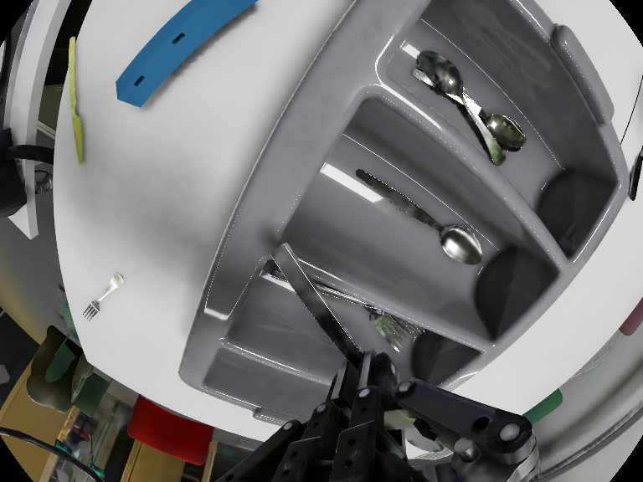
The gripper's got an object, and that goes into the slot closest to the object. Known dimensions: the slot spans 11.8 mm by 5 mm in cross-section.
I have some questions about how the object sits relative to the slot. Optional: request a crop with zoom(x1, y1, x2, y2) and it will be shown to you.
zoom(60, 0, 420, 360)
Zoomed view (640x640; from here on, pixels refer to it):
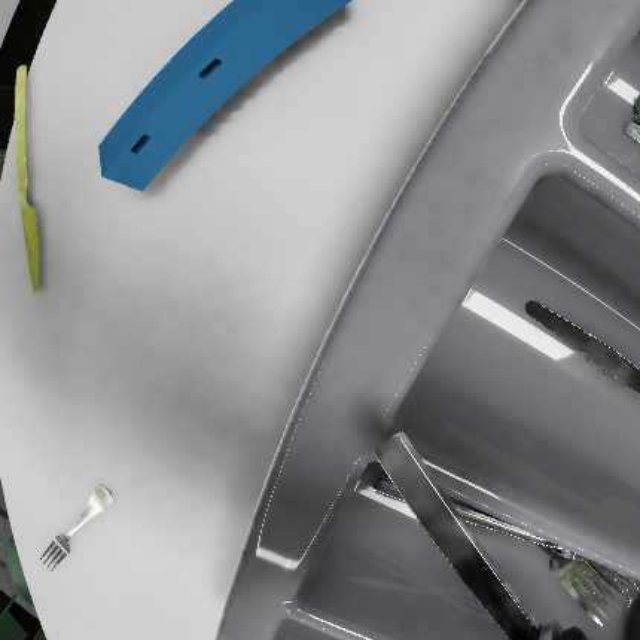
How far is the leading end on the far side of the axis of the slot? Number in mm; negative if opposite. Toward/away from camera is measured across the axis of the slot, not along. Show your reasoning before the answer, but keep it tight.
Leading end at (386, 440), slot at (210, 68)
Gap along the axis ≈ 191.8 mm
Pushed straight in, it lands at (210, 67)
Its miss has a component of 0.7 px toward the camera
Scale that way ≈ 1.62 px/mm
Offset = 0.7 / 1.62 = 0.4 mm
Answer: -0.4
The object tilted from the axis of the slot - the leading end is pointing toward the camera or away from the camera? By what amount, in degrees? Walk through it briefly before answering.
If it were straight, the object would be seen about 82° from end-on
It's seen about 93° from end-on
Its tail end leans 93 - 82 = 11° away from the camera, so its leading end points toward the camera
Answer: toward, 11°
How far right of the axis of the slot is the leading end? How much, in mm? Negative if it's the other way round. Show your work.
Leading end at (386, 440), slot at (210, 68)
Gap along the axis ≈ 191.8 mm
Pushed straight in, it lands at (210, 67)
Its miss has a component of 1.0 px right
Scale that way ≈ 2.19 px/mm
Offset = 1.0 / 2.19 = 0.5 mm
Answer: 0.5
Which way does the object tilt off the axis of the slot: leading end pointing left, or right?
left
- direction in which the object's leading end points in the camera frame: [-0.56, -0.82, -0.12]
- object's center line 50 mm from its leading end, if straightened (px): (474, 596)
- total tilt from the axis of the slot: 12°
